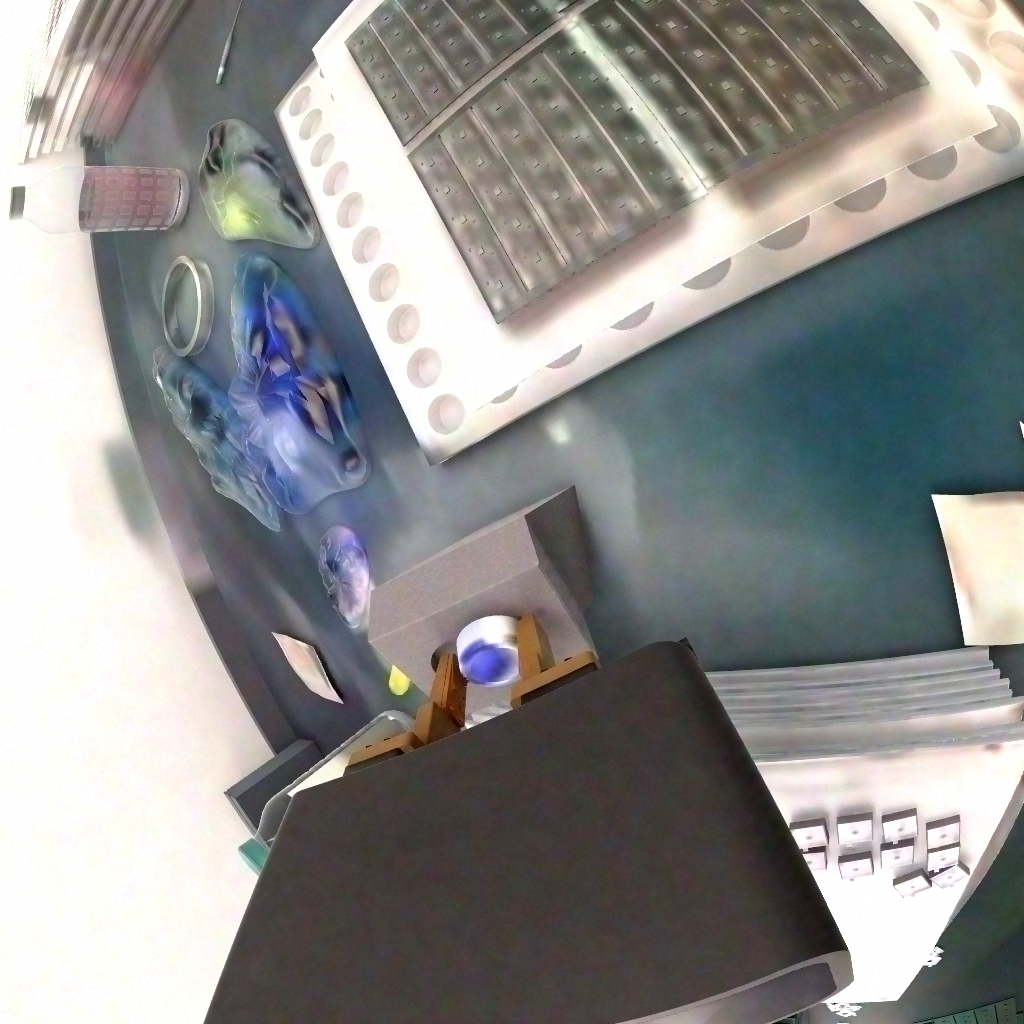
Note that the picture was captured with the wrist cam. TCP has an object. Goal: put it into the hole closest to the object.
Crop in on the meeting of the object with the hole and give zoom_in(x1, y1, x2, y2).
zoom_in(400, 550, 600, 750)
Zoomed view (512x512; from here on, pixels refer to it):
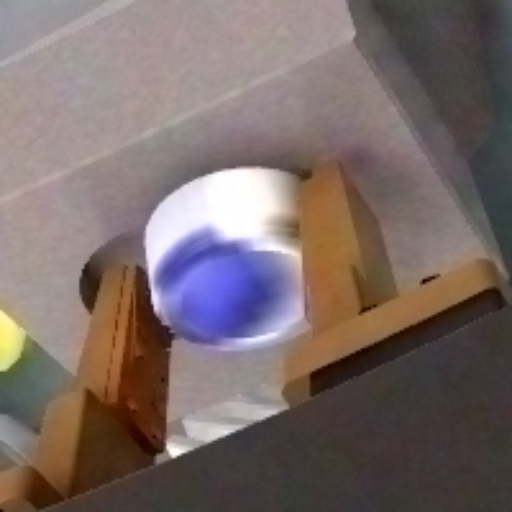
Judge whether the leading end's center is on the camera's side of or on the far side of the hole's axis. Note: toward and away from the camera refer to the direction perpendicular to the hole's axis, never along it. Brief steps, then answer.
Leading end at (238, 233), hole at (173, 283)
Gap along the axis ≈ 2.7 mm
Pushed straight in, it lands at (236, 220)
Its miss has a component of 52.5 px towards the camera
Scale that way ≈ 3.77 px/mm
Offset = 52.5 / 3.77 = 13.9 mm
=> Camera's side
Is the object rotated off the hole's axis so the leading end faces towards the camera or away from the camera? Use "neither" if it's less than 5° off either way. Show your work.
If it were straight, the object would be seen about 49° from end-on
It's seen about 49° from end-on
Its rear end leans 49 - 49 = 0°
=> neither
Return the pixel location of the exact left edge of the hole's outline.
(80, 296)
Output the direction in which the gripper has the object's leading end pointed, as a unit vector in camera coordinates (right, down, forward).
[-0.17, -0.56, 0.81]
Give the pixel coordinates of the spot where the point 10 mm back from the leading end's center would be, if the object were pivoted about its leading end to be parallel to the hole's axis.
(247, 279)
